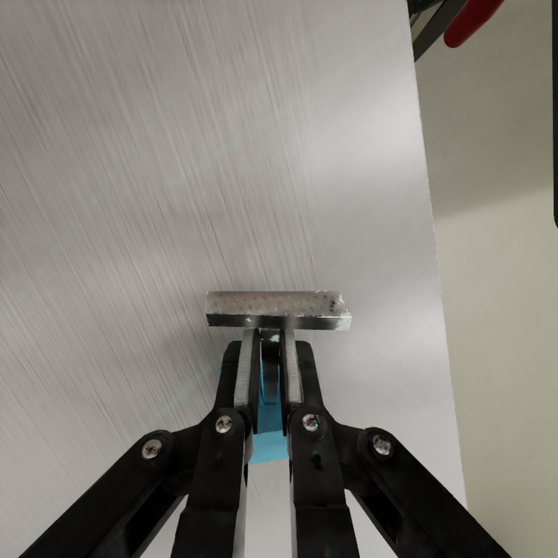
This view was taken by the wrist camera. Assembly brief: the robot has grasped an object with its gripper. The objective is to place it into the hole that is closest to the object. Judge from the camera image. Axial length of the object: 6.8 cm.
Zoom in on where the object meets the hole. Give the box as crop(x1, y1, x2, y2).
crop(210, 330, 330, 450)
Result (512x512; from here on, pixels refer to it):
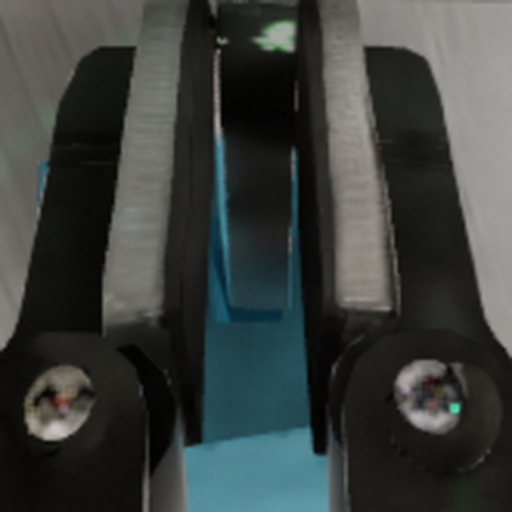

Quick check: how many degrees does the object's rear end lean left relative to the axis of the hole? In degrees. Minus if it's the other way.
-6

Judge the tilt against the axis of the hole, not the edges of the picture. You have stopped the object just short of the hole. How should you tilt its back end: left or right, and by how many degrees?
Left, 6°

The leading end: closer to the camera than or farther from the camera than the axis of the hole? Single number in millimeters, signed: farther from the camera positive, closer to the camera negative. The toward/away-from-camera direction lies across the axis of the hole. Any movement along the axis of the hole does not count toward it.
-3.3

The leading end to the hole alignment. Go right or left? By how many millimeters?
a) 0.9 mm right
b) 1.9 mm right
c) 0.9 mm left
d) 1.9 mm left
d

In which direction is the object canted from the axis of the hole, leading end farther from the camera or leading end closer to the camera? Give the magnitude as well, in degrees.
1° closer

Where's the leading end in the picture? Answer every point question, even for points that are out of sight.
(254, 261)

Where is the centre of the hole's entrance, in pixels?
(240, 267)

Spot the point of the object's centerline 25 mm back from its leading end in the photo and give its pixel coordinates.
(252, 149)

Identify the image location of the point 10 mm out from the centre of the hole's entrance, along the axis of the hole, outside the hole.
(232, 231)

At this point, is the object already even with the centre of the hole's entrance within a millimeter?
No

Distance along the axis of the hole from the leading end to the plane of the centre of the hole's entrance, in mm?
7.1 mm

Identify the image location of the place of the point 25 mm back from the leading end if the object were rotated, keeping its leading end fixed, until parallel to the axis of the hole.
(232, 159)

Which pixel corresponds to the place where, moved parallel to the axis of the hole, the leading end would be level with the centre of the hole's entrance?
(260, 286)
